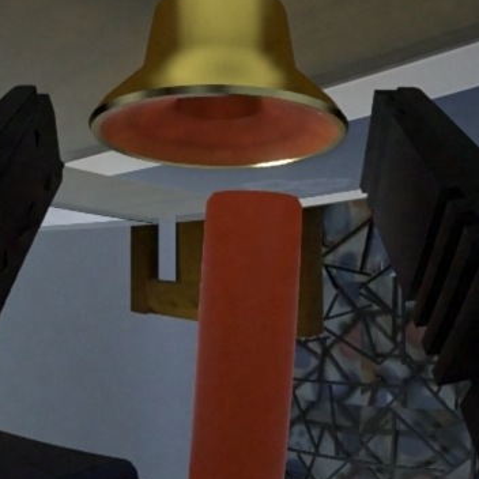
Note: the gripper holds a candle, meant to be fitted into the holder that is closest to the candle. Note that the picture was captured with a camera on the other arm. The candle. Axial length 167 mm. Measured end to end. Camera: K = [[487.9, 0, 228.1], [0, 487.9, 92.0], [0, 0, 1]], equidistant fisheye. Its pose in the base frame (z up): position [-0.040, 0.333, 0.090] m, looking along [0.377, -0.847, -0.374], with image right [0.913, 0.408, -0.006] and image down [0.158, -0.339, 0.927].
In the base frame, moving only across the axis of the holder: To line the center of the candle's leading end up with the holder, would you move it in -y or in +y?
-y
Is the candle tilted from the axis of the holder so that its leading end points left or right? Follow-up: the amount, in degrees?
Right, 3°
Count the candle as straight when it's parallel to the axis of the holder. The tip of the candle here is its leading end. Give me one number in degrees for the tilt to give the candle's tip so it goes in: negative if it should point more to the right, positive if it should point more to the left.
+3°
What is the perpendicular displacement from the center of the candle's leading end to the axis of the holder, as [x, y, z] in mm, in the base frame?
[-2.0, -6.7, 0.0]
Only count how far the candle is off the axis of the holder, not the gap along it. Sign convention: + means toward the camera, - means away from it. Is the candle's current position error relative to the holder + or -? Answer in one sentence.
The error is +.
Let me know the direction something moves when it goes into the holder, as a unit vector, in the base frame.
[0.00, 0.00, -1.00]
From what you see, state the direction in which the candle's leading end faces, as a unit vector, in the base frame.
[0.04, 0.05, -1.00]
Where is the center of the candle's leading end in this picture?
(254, 196)
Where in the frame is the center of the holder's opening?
(218, 140)
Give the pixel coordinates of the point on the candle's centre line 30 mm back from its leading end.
(239, 438)
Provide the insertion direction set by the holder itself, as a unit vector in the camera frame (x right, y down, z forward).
[0.01, -0.93, 0.37]
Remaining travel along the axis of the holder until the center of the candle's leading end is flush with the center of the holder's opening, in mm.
8.7 mm
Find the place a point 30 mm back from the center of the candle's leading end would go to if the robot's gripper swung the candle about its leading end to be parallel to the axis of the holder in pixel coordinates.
(254, 440)
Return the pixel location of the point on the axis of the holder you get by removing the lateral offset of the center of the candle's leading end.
(217, 203)
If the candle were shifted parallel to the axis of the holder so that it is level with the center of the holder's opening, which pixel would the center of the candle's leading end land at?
(254, 128)
